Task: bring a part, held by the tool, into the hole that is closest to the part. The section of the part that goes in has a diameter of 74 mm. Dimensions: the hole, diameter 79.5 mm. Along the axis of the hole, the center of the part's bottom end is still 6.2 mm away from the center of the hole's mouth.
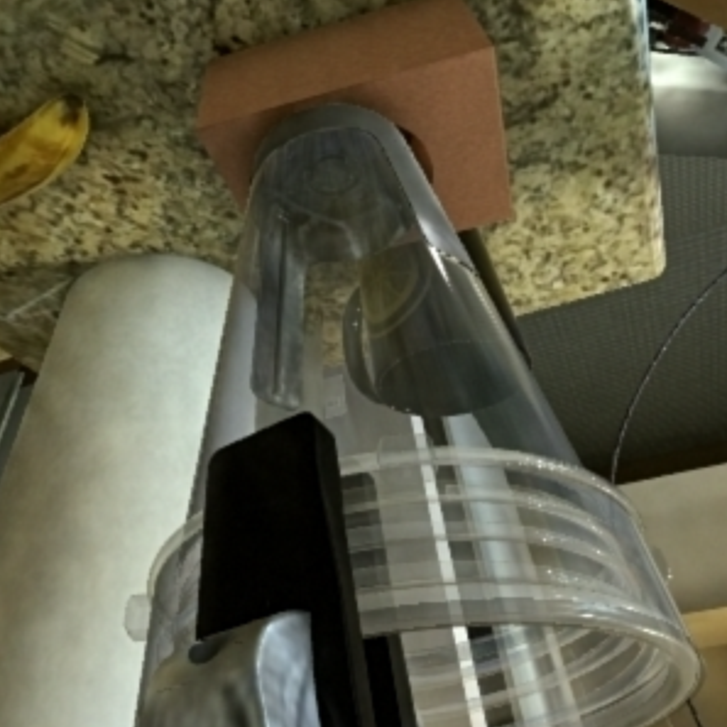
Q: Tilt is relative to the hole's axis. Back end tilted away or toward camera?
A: toward
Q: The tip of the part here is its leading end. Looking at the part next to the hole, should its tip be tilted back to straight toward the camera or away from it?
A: Its tip should be tilted back toward the camera.
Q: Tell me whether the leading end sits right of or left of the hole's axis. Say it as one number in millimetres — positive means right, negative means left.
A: -6.9
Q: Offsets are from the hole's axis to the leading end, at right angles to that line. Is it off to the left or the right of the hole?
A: left
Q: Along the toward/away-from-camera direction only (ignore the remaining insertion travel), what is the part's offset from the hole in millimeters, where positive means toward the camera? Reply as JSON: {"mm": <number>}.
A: {"mm": 19.0}
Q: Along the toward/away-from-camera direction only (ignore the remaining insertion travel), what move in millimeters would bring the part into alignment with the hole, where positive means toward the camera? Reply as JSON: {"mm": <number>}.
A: {"mm": -19.0}
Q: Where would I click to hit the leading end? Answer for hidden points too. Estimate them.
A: [331, 167]
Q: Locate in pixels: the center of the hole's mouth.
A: [349, 184]
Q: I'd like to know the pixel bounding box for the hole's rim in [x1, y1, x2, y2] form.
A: [265, 119, 432, 238]
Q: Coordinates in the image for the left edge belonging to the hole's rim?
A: [265, 196]
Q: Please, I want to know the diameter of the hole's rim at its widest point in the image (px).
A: 169
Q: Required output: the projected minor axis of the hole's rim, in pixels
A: 118
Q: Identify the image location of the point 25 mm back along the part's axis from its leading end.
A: [337, 205]
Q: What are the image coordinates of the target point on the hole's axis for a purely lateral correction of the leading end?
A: [350, 194]
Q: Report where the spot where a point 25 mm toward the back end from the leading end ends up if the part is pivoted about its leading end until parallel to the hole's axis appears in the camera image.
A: [337, 210]
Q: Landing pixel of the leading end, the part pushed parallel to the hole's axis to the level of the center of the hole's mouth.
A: [330, 157]
